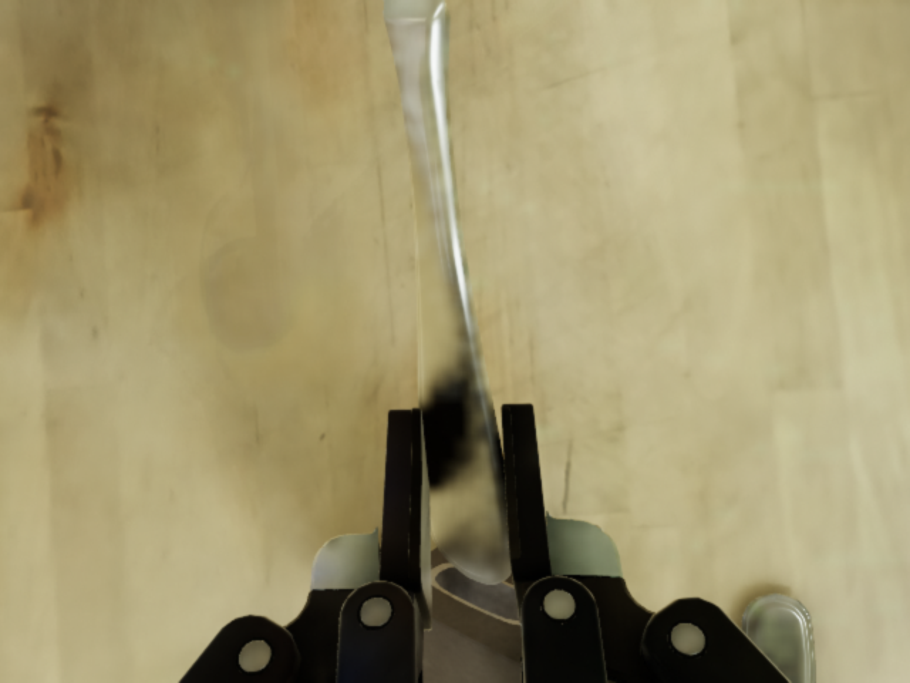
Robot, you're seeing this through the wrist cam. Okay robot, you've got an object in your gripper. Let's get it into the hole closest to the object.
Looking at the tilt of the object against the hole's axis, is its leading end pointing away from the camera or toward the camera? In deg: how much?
14 degrees away
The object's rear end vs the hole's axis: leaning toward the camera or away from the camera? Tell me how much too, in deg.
14 degrees toward
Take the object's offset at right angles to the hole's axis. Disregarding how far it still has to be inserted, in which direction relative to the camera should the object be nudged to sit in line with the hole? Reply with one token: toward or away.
toward
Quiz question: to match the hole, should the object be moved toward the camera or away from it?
Toward it
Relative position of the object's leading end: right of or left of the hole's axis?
left
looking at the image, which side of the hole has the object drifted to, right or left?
left
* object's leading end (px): (473, 572)
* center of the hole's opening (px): (485, 592)
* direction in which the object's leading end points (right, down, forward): [0.09, 0.85, 0.52]
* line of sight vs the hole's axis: 55 degrees
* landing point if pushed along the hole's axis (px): (474, 588)
